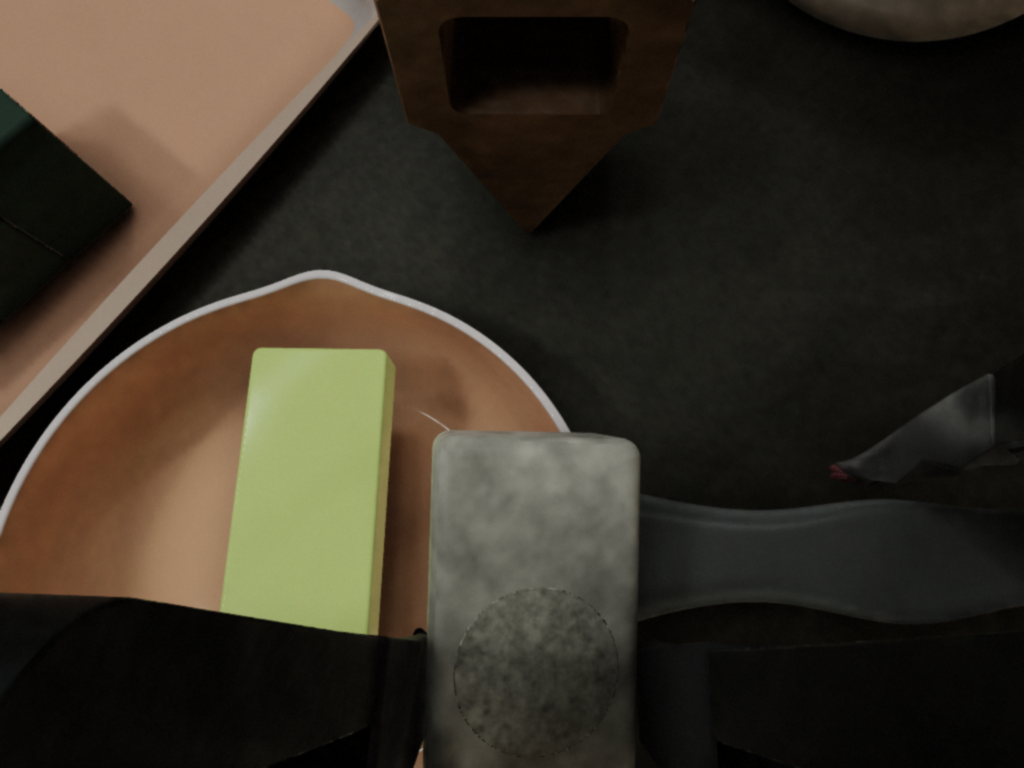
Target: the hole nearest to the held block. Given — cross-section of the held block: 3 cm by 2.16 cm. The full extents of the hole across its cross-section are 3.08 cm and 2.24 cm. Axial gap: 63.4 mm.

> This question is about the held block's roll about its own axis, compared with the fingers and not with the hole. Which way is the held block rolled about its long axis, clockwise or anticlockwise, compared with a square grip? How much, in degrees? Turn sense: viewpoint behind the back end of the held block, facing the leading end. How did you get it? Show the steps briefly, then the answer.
Across its leading end, its midline runs from (436, 431) to (620, 435)
Square in the fingers, that would run from (437, 431) to (624, 436)
So it's rolled about 9° clockwise
Answer: Clockwise, 9 degrees
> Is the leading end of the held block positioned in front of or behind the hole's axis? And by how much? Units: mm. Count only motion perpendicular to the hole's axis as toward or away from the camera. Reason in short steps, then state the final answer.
Leading end at (530, 433), hole at (532, 70)
Gap along the axis ≈ 63.4 mm
Pushed straight in, it lands at (532, 89)
Its miss has a component of 19.2 px away from the viewer
Scale that way ≈ 4.11 px/mm
Offset = 19.2 / 4.11 = 4.7 mm
Answer: Behind, 4.7 mm
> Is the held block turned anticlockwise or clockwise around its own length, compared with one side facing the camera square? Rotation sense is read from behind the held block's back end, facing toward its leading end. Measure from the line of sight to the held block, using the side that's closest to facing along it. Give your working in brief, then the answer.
Across its leading end, its midline runs from (436, 431) to (620, 435)
Square to the camera, that would run from (437, 431) to (624, 436)
So it's rolled about 10° clockwise
Answer: Clockwise
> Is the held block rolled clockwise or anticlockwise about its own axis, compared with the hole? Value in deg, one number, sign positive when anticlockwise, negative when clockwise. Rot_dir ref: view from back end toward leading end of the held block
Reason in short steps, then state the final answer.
Across its leading end, its midline runs from (436, 431) to (620, 435)
Matched to the hole, that would run from (437, 431) to (624, 436)
So it's rolled about 9° clockwise
Answer: -9
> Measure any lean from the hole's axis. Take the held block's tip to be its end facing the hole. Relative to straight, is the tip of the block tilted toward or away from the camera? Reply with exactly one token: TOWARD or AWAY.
TOWARD
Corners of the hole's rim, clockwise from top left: (436, 17), (632, 17), (611, 114), (451, 114)
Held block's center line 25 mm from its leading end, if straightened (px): (529, 603)
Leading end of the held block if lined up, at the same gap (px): (530, 428)
